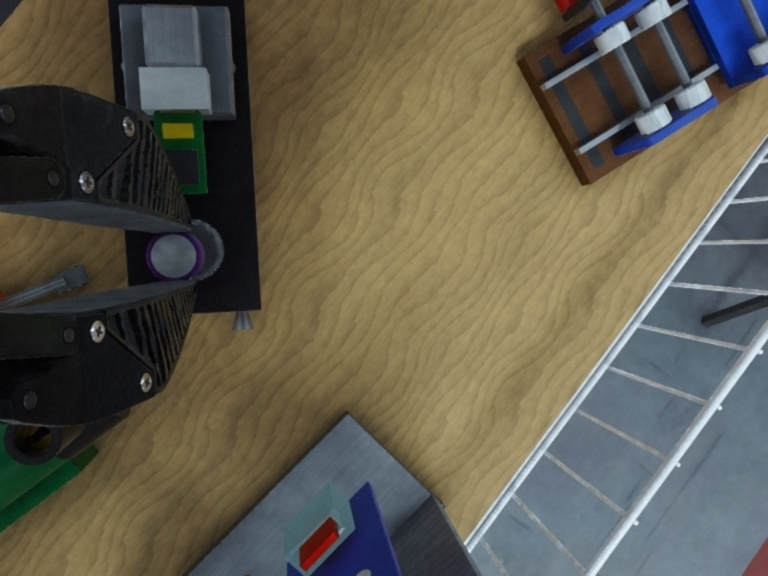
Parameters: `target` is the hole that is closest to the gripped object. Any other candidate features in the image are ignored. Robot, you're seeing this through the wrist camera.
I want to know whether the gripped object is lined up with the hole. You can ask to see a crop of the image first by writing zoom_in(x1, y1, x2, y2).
zoom_in(100, 190, 240, 330)
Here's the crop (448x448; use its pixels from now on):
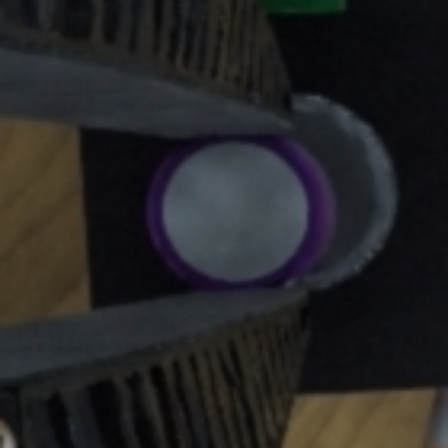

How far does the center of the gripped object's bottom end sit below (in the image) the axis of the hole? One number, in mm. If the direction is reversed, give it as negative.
2.0

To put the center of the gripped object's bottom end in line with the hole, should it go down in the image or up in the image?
up

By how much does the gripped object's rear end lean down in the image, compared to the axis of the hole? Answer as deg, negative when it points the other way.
-1.3

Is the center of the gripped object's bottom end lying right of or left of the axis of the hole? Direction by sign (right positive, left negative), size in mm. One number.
-2.7

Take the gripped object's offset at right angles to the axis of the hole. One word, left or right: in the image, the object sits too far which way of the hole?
left

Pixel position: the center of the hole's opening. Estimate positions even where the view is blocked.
(288, 193)

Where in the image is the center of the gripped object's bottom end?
(252, 212)

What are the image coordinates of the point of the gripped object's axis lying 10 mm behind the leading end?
(235, 211)

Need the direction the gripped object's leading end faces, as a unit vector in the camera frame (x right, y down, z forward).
[-0.16, -0.05, 0.99]

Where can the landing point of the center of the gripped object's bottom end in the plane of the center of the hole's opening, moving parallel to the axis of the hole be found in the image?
(264, 210)
